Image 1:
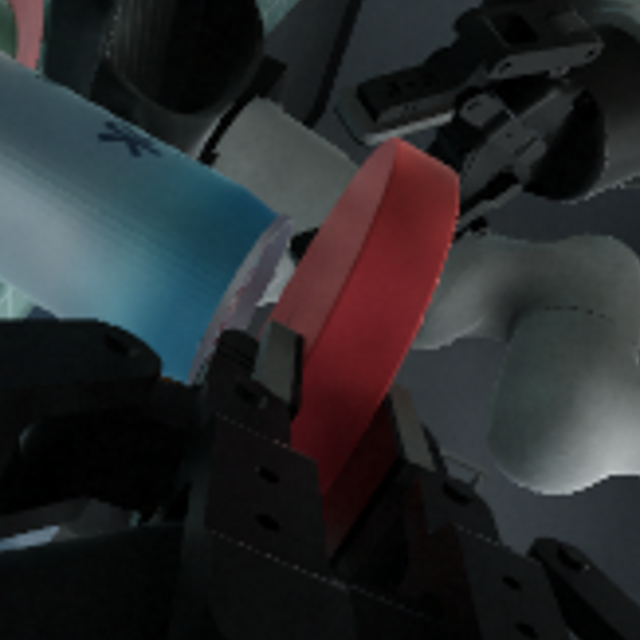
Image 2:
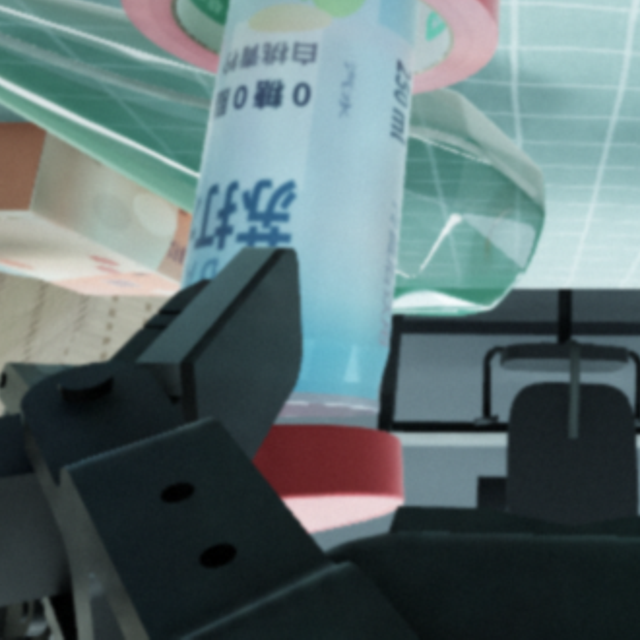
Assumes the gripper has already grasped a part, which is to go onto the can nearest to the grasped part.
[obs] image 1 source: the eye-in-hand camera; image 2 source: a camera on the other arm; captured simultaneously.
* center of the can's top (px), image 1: [245, 306]
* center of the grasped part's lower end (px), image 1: [284, 329]
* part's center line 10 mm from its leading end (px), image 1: [324, 350]
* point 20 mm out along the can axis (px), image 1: [317, 346]
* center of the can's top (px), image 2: [274, 410]
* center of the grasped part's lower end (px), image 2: [201, 465]
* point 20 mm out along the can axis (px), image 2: [263, 500]
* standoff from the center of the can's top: 12 mm
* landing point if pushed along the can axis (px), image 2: [209, 412]
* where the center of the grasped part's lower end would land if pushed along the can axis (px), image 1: [234, 301]
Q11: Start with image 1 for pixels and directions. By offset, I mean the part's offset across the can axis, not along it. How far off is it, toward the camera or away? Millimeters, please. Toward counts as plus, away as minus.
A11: +23 mm
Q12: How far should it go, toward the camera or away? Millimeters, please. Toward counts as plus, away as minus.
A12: -23 mm
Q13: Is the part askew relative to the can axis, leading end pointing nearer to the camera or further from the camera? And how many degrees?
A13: nearer, 10°
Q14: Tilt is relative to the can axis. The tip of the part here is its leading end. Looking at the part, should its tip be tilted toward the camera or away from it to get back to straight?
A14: away
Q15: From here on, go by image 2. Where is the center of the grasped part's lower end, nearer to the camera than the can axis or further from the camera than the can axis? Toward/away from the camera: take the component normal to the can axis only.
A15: further
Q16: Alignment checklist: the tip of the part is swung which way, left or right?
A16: left
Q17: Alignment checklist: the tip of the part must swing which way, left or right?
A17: right
